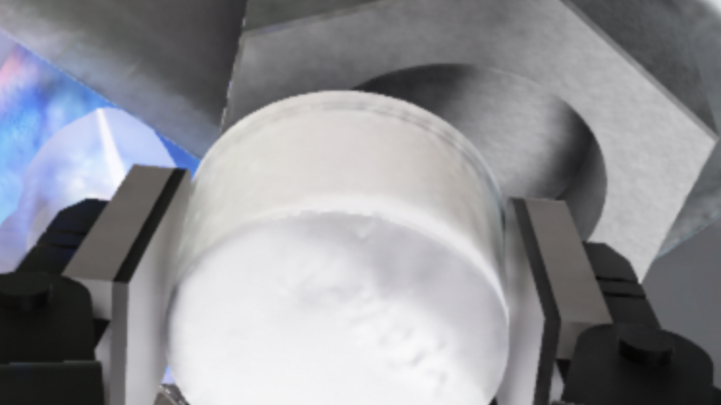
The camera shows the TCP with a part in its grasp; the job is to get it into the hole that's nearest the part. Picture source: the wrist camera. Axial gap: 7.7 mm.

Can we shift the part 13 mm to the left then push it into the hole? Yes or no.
No. That move goes the wrong way. Tilt the part's back end 6° away from the viewer, pivoting on its leading end. Shift the part 13 mm to the right. Then slide it straight in.
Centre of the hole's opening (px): (446, 193)
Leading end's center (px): (344, 228)
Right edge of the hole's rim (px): (606, 197)
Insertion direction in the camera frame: [0.05, -0.62, 0.79]
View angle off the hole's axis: 41°
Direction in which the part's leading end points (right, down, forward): [0.04, -0.53, 0.85]
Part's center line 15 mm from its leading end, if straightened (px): (338, 313)
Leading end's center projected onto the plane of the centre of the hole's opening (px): (347, 188)
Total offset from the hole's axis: 13 mm
